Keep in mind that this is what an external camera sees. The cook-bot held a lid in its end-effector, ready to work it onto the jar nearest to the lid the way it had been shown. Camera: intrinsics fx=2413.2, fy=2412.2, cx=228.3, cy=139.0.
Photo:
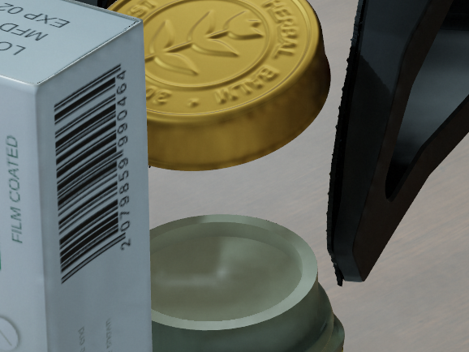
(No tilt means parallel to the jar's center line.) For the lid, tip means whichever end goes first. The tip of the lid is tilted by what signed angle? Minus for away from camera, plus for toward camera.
-11.0°

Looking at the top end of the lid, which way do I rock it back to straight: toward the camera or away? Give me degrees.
Away from the camera, 11.0°

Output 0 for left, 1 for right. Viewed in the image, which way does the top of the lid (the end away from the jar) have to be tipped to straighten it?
1

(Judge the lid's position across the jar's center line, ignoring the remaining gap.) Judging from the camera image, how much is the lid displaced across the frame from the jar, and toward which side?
0.8 mm toward the right

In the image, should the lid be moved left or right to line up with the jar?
Left
